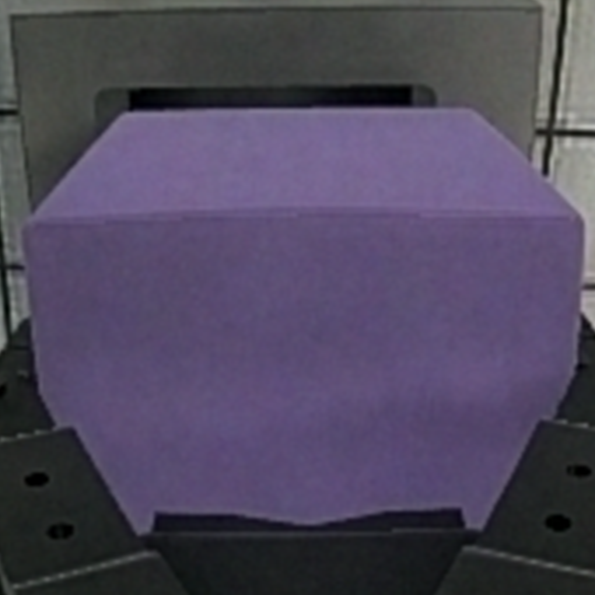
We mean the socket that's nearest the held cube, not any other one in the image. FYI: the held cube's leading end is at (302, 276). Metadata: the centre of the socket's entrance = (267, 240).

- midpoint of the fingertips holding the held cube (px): (302, 335)
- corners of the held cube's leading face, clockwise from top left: (117, 110), (481, 104), (465, 419), (140, 424)
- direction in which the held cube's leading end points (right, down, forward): [0.02, -0.24, 0.97]
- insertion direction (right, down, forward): [0.02, -0.36, 0.93]
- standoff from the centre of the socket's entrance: 17.8 mm
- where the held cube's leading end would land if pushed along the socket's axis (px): (301, 237)
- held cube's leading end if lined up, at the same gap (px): (265, 280)
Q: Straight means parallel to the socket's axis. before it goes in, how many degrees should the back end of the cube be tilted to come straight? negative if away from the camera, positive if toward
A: -7.2°
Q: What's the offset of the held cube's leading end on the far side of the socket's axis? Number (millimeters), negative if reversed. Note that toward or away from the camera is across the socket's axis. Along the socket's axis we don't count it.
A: -1.0
